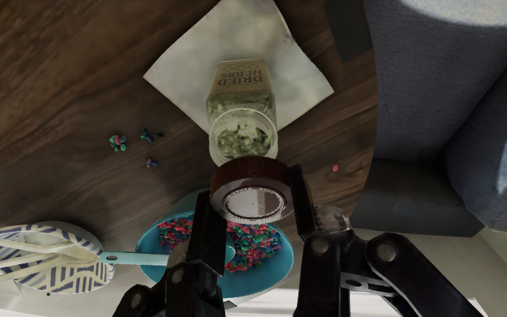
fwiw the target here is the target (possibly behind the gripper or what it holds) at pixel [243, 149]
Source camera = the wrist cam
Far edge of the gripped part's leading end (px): [253, 206]
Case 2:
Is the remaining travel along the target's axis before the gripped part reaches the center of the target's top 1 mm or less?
No
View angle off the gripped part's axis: 53°
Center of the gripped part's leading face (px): [253, 184]
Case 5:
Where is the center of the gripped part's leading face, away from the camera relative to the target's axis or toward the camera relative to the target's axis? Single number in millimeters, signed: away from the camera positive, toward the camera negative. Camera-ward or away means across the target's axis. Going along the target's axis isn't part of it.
12
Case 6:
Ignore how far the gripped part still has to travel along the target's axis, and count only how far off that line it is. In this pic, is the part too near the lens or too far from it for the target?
Too far
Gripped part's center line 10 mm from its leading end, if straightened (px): [254, 197]
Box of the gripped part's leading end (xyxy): [211, 155, 295, 206]
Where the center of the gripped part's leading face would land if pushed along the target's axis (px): [252, 167]
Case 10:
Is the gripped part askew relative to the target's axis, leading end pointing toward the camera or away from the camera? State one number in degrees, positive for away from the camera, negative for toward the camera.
-11
